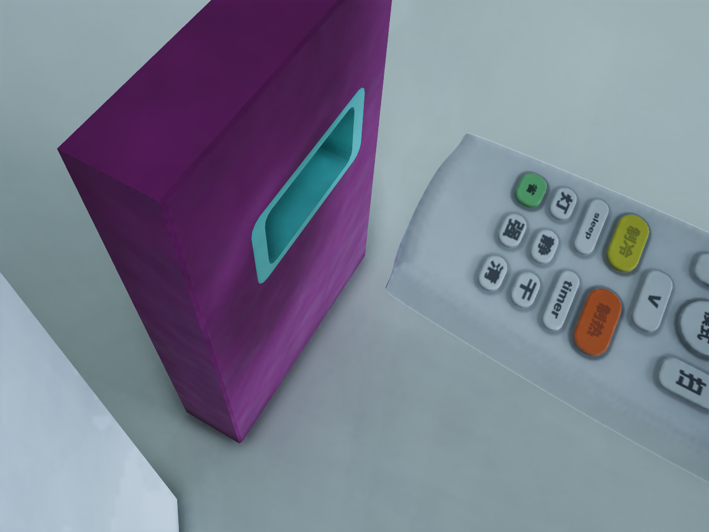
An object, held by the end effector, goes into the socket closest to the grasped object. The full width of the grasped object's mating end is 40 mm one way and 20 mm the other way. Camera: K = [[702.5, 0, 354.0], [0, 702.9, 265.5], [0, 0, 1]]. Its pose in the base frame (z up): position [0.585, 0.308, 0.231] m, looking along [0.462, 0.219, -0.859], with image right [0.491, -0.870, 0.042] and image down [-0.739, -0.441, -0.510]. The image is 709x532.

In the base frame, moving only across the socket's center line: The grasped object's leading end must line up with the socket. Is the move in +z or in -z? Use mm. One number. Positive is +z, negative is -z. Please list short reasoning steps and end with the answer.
Move down in the image ≈ 6.0 mm, along [-0.83, 0.00, -0.56]
Move away from the camera ≈ 11.1 mm, along [0.56, 0.00, -0.83]
z: 6.0 × -0.56 + 11.1 × -0.83 = -12.6 mm
Answer: -12.6
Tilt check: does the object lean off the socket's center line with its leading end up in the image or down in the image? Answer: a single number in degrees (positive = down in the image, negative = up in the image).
-1
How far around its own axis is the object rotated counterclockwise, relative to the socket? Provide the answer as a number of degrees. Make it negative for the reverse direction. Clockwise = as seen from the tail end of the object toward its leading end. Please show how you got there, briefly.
Across its leading end, its midline runs from (390, 257) to (441, 161)
Matched to the socket, that would run from (392, 253) to (439, 165)
So it's rolled about 7° counterclockwise
Answer: 7
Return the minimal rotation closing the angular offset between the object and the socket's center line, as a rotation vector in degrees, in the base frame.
[-8, 0, -4]
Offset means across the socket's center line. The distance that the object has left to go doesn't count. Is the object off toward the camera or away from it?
toward
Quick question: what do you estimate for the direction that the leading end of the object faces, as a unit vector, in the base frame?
[-0.06, 0.99, 0.14]
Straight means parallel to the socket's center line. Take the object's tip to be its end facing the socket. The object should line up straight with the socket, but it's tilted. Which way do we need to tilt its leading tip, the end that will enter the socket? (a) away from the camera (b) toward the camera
a
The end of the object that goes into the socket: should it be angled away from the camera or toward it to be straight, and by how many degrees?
Away from the camera, 9°
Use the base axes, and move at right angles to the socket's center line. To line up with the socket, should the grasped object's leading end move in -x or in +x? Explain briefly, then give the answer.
Move down in the image ≈ 6.0 mm, along [-0.83, 0.00, -0.56]
Move away from the camera ≈ 11.1 mm, along [0.56, 0.00, -0.83]
x: 6.0 × -0.83 + 11.1 × 0.56 = 1.2 mm
Answer: +x
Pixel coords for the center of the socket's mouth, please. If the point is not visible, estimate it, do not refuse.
(312, 185)
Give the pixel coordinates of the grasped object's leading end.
(417, 207)
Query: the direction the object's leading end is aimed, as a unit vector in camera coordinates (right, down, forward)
[-0.89, -0.46, 0.07]
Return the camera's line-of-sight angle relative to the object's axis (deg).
88°
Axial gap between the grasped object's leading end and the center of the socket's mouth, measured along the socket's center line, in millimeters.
28.8 mm
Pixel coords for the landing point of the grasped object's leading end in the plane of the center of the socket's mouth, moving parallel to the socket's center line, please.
(309, 156)
